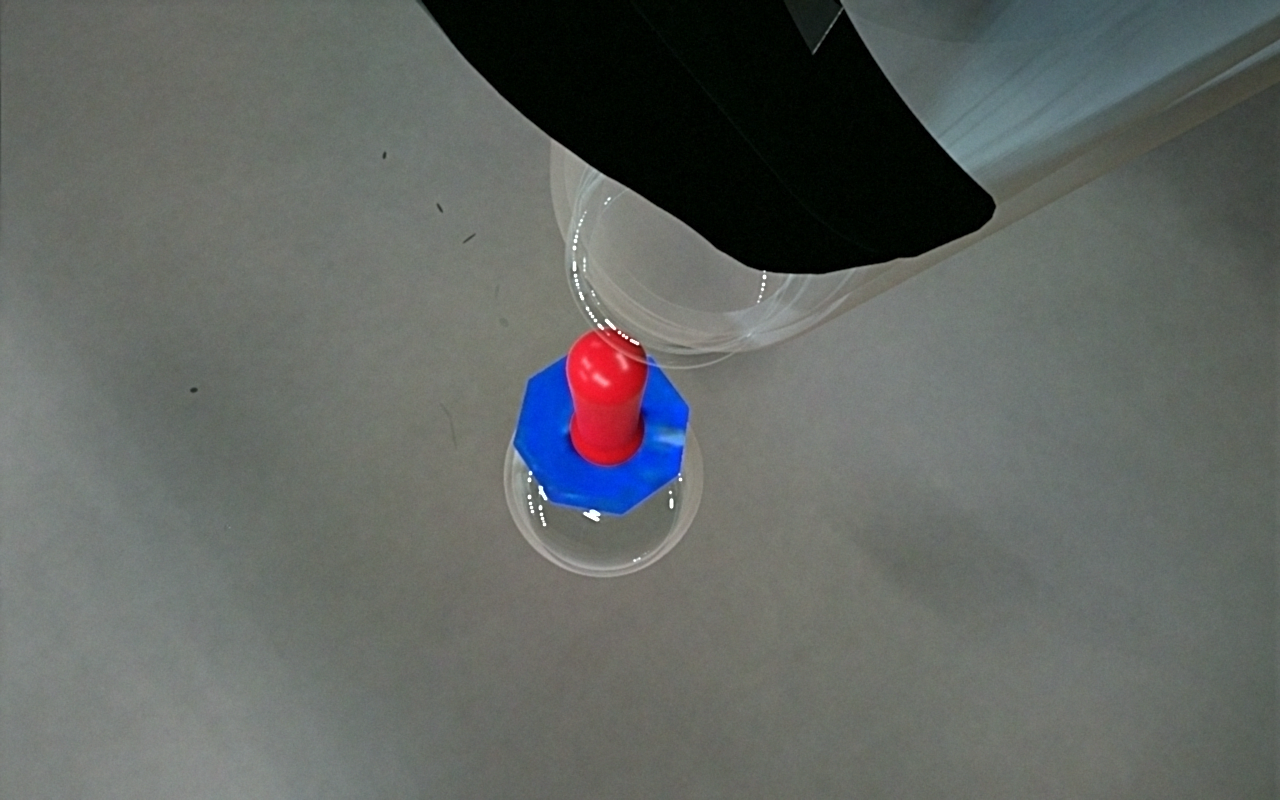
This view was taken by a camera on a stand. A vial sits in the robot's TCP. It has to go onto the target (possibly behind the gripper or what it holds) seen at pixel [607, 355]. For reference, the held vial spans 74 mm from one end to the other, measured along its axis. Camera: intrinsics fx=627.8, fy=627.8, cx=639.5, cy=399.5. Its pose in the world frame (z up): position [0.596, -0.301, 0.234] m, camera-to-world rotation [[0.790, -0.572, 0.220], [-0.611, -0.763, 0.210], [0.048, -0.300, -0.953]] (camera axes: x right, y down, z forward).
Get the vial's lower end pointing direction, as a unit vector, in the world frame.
[0.03, 0.21, -0.98]
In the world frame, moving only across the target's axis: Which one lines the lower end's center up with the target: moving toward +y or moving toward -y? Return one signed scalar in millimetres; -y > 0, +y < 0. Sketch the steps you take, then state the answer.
Move to the right ≈ -7.1 mm, along [0.74, -0.68, 0.00]
Move further from the camera ≈ -0.8 mm, along [0.68, 0.74, 0.00]
y: -7.1 × -0.68 + -0.8 × 0.74 = 4.2 mm
Answer: -4.2
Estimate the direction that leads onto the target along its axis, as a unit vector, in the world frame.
[0.00, 0.00, -1.00]
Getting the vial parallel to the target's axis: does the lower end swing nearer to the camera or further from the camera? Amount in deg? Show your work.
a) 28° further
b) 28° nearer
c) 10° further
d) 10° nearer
Lower end at (673, 263)
30 mm back along its center line: (774, 101)
If it were straight, that would be at (721, 18)
The difference has a component of 67.6 px nearer to the camera
At about 12.81 px/mm, that's 67.6 / 12.81 = 5.3 mm
Its top leans asin(5.3 / 30) = 10° that way, so its lower end points further from the camera
Answer: d
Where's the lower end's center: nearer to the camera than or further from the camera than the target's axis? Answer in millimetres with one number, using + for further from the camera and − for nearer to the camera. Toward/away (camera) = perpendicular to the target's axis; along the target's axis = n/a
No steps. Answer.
+0.8
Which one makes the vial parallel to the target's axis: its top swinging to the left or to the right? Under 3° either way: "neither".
left
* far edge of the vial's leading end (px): (685, 162)
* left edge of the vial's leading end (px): (565, 247)
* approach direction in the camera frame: [-0.05, 0.30, 0.95]
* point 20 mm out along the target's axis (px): (607, 292)
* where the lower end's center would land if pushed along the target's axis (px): (655, 355)
